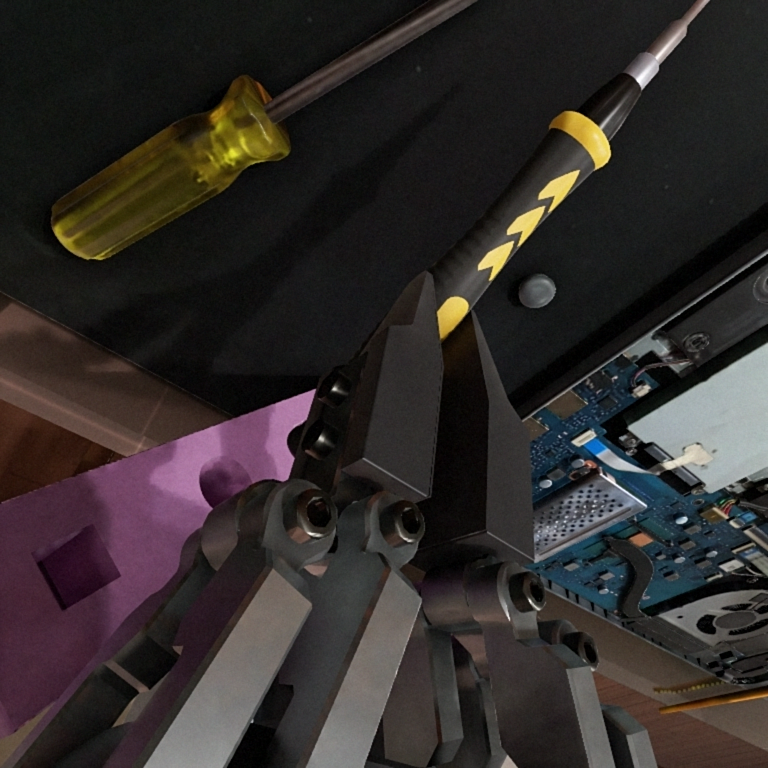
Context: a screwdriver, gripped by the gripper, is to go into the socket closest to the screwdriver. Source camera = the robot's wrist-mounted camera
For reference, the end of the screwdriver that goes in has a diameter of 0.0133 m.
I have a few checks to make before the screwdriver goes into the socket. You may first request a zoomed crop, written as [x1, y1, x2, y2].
[150, 360, 370, 580]
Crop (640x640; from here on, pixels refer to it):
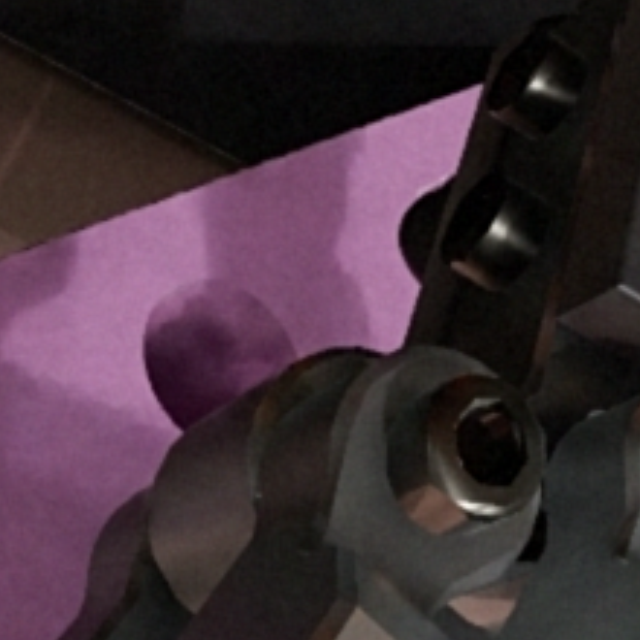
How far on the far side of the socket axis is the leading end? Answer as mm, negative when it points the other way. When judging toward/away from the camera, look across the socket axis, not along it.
0.7
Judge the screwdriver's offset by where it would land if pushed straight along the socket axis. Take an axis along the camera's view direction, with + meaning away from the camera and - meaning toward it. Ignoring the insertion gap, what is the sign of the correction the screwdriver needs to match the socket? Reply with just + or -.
-
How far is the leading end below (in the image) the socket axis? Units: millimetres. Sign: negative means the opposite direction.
3.9
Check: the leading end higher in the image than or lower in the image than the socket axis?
lower
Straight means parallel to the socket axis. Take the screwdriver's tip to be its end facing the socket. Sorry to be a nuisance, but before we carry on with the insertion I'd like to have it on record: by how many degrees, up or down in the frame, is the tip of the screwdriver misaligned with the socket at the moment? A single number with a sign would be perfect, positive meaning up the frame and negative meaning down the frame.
-16°
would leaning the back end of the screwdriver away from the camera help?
no
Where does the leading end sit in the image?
(444, 278)
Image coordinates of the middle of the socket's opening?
(226, 364)
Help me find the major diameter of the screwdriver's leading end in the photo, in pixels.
136 px
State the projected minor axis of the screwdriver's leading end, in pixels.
60 px
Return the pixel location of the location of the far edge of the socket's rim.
(285, 329)
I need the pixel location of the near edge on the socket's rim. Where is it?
(159, 404)
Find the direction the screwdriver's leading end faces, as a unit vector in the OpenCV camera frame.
[-0.65, 0.73, 0.23]
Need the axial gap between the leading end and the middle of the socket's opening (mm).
27.2 mm
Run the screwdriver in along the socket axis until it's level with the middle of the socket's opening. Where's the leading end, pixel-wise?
(251, 395)
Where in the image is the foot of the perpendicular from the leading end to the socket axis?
(417, 244)
